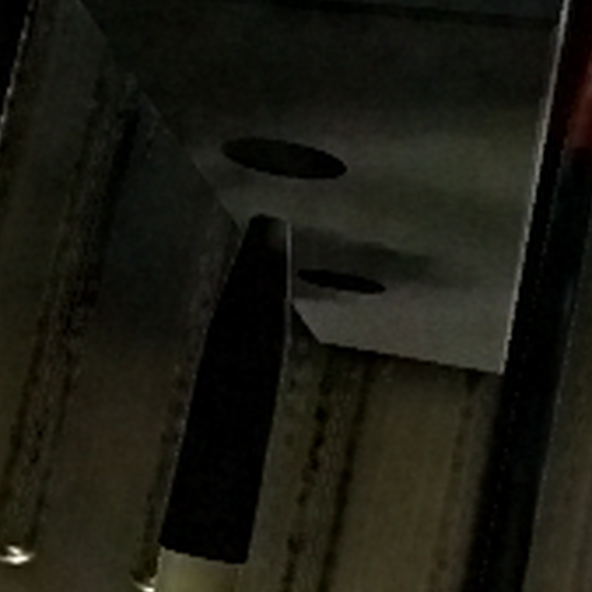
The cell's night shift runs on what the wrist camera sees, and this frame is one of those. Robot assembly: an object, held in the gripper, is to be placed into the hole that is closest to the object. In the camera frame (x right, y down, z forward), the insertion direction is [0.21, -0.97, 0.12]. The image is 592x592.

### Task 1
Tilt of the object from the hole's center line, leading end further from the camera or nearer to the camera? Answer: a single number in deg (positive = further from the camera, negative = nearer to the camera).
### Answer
-2
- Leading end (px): [270, 219]
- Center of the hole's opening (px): [282, 159]
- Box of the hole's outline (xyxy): [219, 137, 346, 179]
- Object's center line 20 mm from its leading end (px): [230, 414]
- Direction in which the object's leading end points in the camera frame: [0.21, -0.97, 0.10]
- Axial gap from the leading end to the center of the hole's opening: 6.7 mm
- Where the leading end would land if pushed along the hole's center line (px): [284, 155]
